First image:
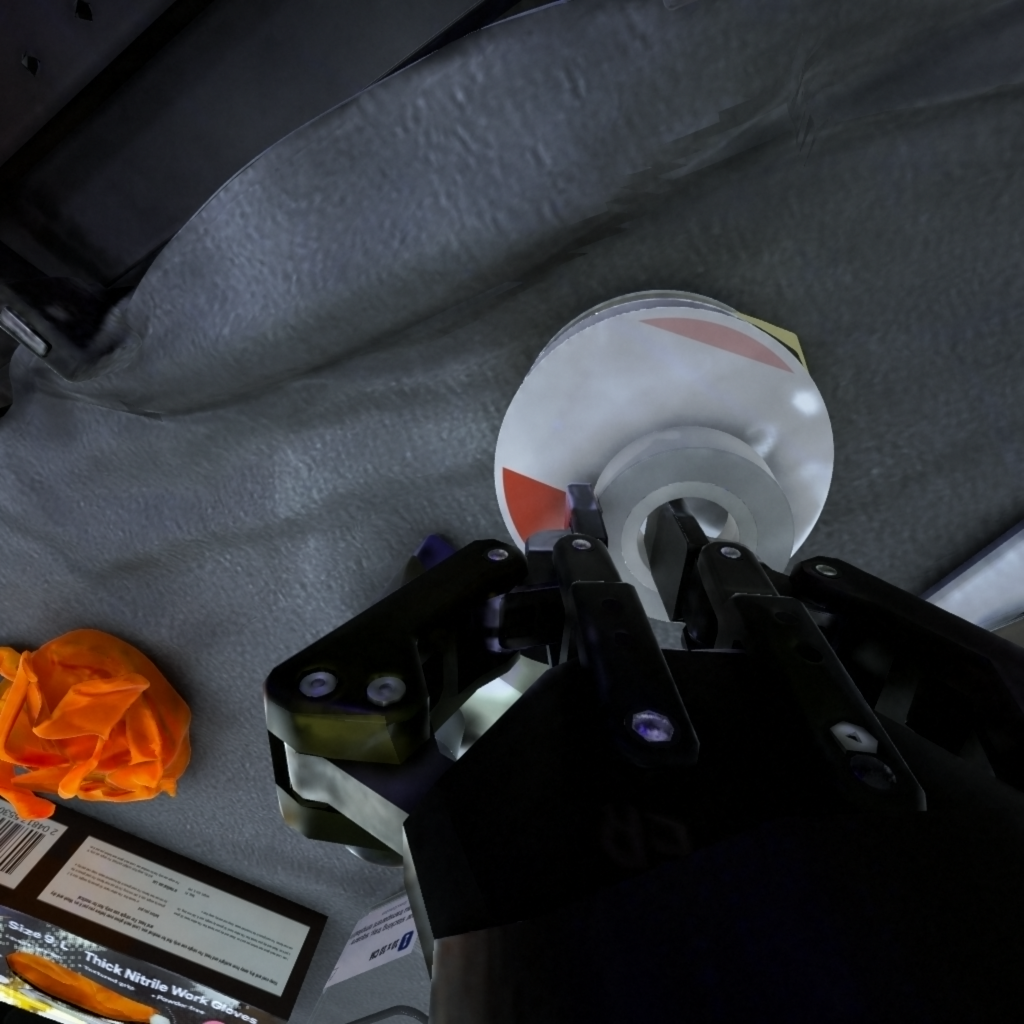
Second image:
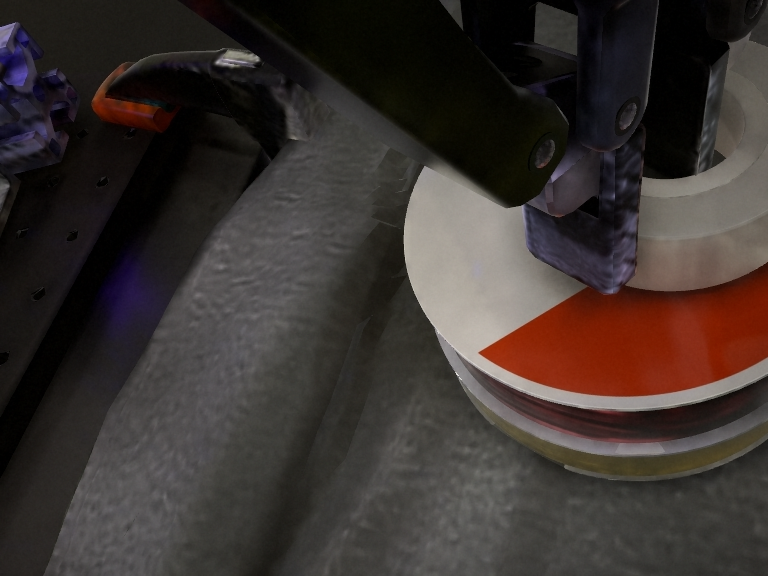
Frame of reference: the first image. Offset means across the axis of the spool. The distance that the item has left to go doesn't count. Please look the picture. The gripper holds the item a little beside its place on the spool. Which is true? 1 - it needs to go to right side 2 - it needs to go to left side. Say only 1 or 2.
2
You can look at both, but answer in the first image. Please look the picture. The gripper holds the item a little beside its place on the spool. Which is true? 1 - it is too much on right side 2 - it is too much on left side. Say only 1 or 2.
1
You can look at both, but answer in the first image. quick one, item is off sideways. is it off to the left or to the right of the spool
to the right
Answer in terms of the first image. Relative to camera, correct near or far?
Near
